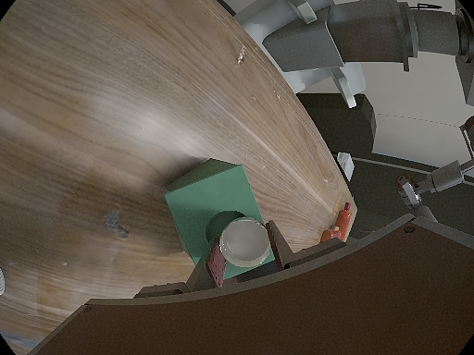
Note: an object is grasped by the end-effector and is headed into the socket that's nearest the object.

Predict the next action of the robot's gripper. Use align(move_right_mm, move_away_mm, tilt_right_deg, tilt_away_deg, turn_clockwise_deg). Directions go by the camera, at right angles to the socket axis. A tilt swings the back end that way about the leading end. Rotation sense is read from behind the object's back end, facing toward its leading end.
align(-11.0, -7.1, 10, 6, 0)
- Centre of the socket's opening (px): (229, 234)
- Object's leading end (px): (246, 239)
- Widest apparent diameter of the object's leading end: 47 px
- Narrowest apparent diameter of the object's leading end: 44 px
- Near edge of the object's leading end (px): (238, 217)
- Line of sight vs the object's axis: 17°
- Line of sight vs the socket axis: 18°
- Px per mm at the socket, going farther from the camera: 1.1
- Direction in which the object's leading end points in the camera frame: [0.09, 0.02, 1.00]
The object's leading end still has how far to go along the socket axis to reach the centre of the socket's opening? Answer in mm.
Unclear at this size: roughly 0 to 8 mm. A closer look would help.
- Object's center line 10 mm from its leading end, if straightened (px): (248, 243)
